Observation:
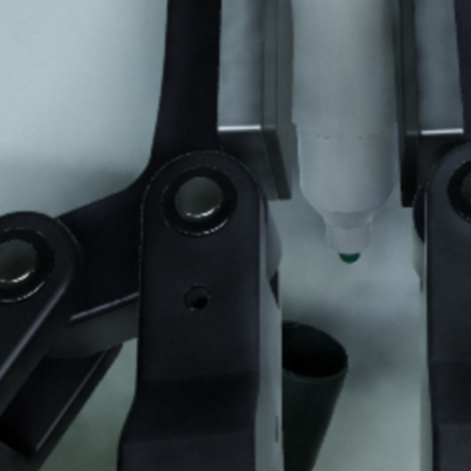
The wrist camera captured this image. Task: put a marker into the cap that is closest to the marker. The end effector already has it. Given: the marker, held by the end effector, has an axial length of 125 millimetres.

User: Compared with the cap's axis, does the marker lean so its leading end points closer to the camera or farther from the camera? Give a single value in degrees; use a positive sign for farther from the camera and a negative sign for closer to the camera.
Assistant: 16
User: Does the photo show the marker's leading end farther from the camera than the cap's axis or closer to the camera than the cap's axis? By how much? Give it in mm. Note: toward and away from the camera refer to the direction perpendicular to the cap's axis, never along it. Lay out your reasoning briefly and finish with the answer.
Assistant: Leading end at (349, 259), cap at (304, 350)
Gap along the axis ≈ 17.9 mm
Pushed straight in, it lands at (319, 346)
Its miss has a component of 8.3 px farther from the camera
Scale that way ≈ 3.15 px/mm
Offset = 8.3 / 3.15 = 2.6 mm
Answer: 2.6 mm farther
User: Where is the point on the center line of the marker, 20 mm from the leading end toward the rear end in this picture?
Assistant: (347, 163)
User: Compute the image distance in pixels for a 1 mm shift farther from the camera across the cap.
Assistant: 3.2
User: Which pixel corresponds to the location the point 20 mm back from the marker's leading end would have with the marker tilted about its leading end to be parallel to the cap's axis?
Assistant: (386, 155)
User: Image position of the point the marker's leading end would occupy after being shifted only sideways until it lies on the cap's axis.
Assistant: (334, 262)
